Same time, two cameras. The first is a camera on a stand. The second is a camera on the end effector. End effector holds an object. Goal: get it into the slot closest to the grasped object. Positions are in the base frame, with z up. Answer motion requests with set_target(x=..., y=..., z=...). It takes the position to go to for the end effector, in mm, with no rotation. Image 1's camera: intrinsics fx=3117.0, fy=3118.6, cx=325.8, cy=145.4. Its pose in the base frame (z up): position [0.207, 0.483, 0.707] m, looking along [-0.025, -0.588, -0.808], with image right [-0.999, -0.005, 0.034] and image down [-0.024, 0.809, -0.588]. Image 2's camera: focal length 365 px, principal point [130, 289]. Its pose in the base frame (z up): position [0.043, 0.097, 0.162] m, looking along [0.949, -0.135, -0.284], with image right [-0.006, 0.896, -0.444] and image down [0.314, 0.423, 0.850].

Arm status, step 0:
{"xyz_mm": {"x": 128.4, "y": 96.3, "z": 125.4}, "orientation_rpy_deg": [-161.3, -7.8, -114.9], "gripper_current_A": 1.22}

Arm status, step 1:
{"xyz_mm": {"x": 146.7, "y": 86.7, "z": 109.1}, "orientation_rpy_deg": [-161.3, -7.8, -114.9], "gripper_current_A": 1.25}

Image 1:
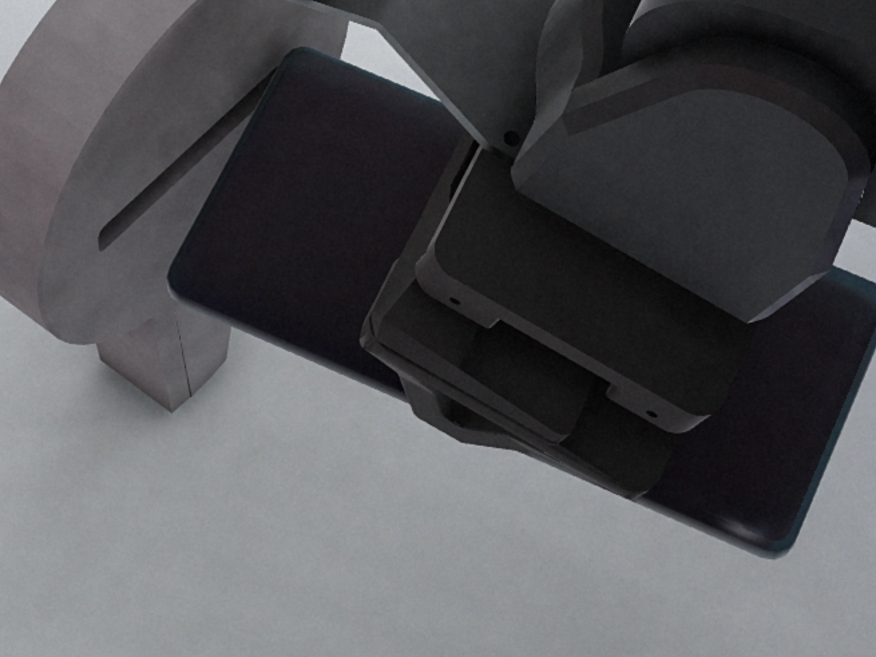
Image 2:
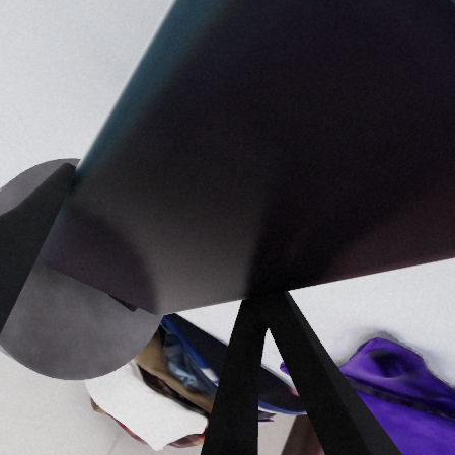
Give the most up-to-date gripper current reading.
1.25 A
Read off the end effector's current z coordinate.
109.1
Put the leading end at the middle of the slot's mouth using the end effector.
set_target(x=152.8, y=78.1, z=104.0)
